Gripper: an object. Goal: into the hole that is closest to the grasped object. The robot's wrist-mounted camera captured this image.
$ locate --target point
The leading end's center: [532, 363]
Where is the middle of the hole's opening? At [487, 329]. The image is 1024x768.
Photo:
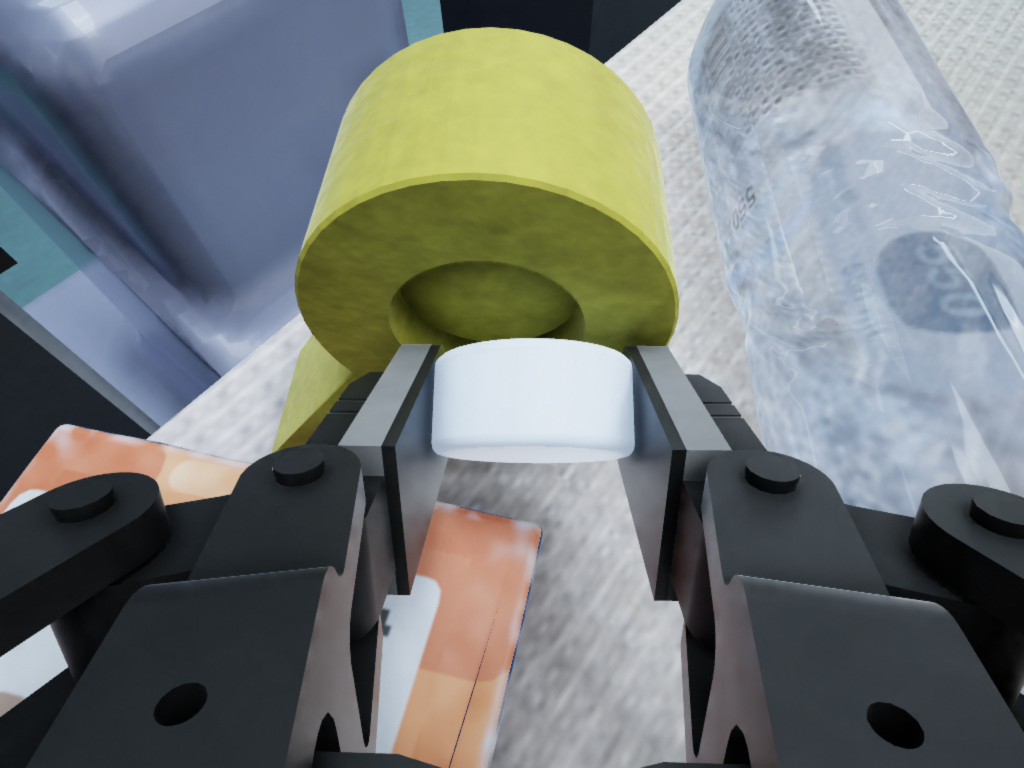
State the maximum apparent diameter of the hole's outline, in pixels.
198

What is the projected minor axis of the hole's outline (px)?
118

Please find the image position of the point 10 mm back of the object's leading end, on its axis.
[532, 424]

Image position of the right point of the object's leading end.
[630, 365]

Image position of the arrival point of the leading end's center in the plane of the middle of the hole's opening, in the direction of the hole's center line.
[533, 331]

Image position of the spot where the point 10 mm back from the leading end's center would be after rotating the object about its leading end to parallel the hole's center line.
[531, 417]

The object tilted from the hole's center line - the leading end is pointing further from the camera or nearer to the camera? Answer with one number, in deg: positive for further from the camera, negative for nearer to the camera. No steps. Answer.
-19

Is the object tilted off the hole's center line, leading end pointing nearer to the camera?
Yes

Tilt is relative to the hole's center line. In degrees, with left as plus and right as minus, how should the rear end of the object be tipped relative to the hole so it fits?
+3°

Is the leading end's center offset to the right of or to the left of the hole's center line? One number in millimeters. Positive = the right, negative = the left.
+7.9

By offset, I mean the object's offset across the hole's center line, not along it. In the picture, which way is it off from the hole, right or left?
right
